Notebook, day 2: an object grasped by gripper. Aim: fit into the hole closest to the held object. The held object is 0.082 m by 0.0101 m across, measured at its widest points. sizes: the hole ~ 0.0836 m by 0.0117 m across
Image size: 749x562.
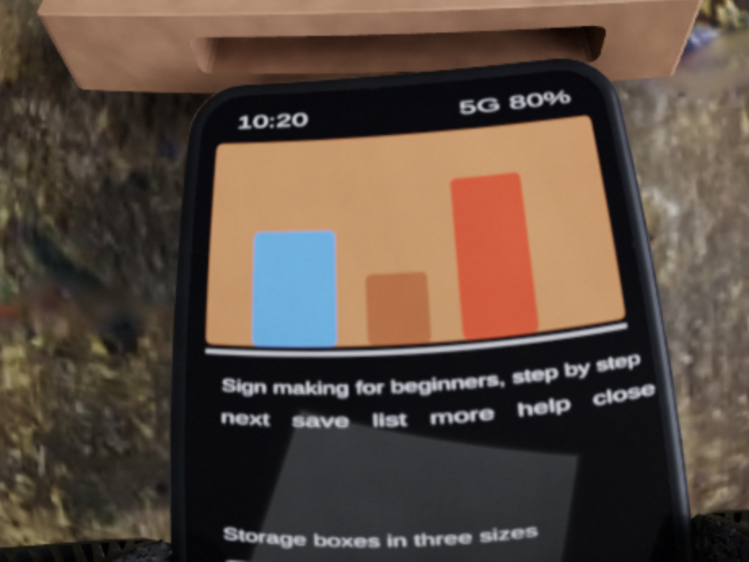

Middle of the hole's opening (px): (397, 53)
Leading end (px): (399, 81)
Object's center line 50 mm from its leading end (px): (414, 342)
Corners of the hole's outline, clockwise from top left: (187, 36), (608, 24), (598, 62), (201, 73)
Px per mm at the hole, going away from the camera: 3.2
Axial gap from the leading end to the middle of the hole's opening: 5.8 mm
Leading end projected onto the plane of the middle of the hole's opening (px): (399, 58)
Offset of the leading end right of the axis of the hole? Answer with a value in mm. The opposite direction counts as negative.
0.3
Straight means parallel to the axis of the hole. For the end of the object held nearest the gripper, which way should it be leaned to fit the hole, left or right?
left
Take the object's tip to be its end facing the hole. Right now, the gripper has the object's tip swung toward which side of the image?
Left
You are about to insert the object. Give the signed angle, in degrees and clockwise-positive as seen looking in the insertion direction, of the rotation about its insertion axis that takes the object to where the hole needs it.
+4°
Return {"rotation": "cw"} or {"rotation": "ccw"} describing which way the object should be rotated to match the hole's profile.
{"rotation": "cw"}
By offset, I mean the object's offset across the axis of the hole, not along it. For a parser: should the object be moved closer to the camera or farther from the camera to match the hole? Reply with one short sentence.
It should be moved closer to the camera.
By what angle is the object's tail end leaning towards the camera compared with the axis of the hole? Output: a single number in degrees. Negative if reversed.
-10
